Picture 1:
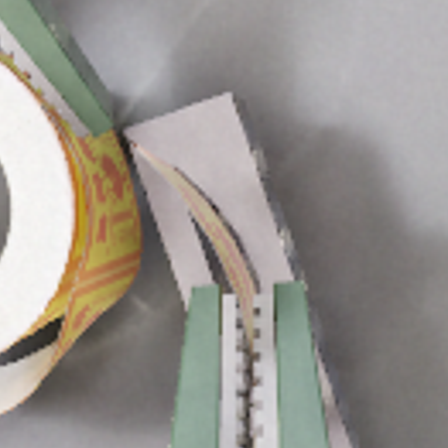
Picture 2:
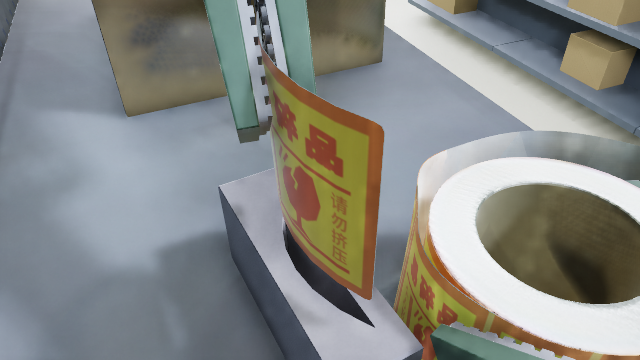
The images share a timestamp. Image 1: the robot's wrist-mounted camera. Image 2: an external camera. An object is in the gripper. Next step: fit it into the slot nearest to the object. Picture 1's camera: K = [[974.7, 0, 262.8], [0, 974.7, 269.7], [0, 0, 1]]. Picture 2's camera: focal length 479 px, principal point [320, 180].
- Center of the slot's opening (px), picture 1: [237, 282]
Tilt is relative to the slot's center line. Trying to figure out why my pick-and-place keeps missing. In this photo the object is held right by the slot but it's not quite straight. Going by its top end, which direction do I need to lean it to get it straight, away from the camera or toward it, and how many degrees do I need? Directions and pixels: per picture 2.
Away from the camera, 5°
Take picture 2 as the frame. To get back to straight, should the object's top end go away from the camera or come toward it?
Away
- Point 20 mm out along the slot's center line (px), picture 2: [307, 210]
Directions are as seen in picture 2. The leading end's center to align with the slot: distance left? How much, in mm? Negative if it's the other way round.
-0.4
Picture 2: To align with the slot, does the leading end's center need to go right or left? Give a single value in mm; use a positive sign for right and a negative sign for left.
0.4
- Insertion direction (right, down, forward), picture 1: [0.06, -0.12, 0.99]
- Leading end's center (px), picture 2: [307, 234]
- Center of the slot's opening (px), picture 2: [309, 263]
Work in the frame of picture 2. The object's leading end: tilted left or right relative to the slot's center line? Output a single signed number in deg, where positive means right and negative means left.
1
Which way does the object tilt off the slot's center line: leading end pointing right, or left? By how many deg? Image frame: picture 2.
Right, 1°
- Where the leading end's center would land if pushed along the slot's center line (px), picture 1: [239, 279]
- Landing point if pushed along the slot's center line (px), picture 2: [308, 264]
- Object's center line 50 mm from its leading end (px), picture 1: [213, 306]
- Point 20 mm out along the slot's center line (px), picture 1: [228, 296]
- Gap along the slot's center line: 12.0 mm
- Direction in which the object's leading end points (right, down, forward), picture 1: [0.03, -0.03, 1.00]
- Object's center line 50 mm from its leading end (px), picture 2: [293, 70]
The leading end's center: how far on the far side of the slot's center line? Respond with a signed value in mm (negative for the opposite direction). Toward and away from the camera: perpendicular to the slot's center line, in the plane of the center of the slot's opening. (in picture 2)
-0.6
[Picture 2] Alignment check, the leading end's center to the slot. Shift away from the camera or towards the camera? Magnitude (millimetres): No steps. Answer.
Away, 0.6 mm
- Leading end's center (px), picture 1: [234, 288]
